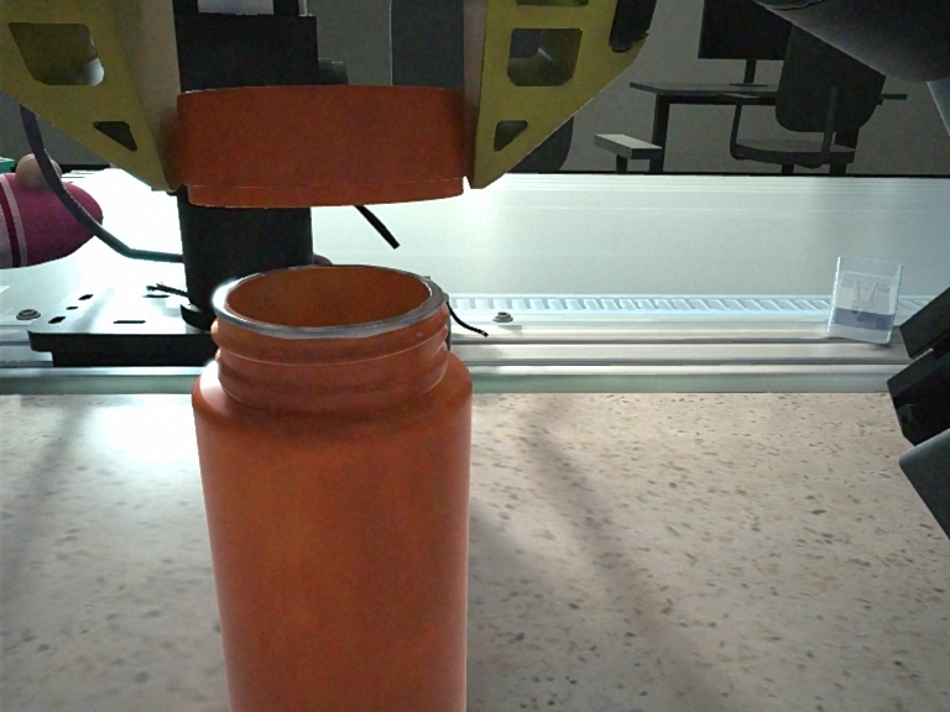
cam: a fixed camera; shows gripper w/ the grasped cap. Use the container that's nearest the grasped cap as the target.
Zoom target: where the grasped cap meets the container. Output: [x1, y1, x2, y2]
[120, 20, 490, 390]
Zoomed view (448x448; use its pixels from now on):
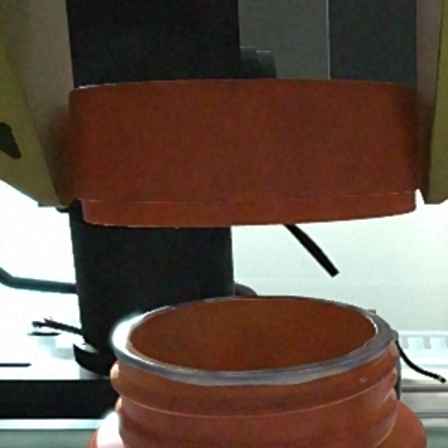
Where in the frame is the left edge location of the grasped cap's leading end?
(86, 219)
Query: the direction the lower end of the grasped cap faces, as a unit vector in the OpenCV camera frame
[0.02, 0.97, 0.26]
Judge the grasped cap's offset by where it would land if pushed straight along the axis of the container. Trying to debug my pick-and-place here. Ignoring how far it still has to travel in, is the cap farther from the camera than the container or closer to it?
Farther
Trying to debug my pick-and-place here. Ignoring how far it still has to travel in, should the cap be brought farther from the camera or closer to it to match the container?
Closer
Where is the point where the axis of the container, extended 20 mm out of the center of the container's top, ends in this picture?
(249, 195)
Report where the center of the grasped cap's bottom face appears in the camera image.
(254, 213)
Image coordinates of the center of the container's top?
(255, 329)
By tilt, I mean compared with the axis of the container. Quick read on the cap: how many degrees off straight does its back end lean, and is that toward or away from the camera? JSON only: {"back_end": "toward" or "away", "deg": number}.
{"back_end": "away", "deg": 7}
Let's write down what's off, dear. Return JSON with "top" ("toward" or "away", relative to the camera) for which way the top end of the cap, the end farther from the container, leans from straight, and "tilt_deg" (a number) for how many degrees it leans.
{"top": "away", "tilt_deg": 7}
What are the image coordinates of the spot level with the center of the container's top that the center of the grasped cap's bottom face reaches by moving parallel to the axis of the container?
(259, 311)
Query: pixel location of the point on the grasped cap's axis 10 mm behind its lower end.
(250, 146)
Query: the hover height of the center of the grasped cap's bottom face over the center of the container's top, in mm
15.6
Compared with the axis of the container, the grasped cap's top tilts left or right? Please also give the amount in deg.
1° left
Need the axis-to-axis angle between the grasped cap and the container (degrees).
7
